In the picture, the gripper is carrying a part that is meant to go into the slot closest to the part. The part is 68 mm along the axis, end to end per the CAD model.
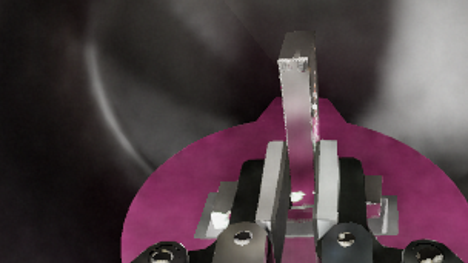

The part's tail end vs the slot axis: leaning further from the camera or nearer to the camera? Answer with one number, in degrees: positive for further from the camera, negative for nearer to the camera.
-6
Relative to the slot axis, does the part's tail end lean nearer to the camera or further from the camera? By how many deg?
Nearer, 6 degrees
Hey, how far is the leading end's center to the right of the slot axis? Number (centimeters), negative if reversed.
-0.01
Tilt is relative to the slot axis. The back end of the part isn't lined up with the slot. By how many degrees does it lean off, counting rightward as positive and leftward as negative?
-5°
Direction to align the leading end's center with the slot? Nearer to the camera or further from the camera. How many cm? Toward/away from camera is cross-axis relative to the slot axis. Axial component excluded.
Nearer, 0.01 cm
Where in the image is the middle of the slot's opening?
(299, 216)
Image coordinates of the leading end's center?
(299, 209)
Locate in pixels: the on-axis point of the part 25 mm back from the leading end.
(293, 159)
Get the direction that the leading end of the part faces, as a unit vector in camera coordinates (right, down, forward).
[0.09, 0.70, 0.71]
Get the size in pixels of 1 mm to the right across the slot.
2.9
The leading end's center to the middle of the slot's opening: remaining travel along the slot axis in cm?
0.33 cm
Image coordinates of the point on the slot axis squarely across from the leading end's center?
(299, 209)
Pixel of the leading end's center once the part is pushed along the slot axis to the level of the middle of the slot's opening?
(299, 216)
